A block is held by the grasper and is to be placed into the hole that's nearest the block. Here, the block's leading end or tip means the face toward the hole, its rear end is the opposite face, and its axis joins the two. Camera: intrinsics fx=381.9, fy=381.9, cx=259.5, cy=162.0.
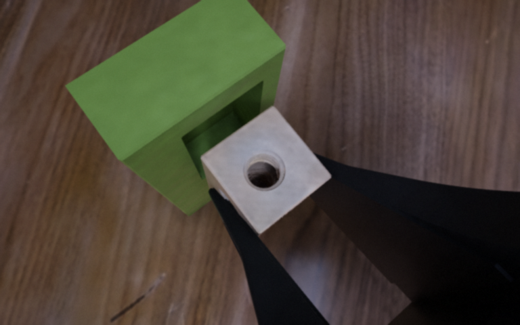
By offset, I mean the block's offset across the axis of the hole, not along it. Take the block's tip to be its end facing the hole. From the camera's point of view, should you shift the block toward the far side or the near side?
The near side

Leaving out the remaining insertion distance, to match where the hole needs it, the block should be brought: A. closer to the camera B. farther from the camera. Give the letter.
A

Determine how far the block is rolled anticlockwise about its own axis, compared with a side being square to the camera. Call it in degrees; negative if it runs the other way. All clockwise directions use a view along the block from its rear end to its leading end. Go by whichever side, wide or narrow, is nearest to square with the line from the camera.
-10

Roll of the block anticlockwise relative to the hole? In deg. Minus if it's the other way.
-2
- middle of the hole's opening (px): [227, 139]
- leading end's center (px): [235, 155]
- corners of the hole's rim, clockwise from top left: [181, 137], [263, 79], [256, 140], [202, 180]
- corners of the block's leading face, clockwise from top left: [199, 156], [273, 103], [259, 154], [209, 191]
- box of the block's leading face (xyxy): [199, 103, 273, 191]
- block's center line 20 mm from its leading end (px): [267, 195]
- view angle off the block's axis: 78°
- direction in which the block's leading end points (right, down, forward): [-0.62, -0.77, 0.15]
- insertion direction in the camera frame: [-0.62, -0.77, 0.16]
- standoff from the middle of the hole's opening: 5.7 mm
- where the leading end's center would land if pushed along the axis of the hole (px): [227, 144]
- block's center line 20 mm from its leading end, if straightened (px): [267, 195]
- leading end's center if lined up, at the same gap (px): [236, 150]
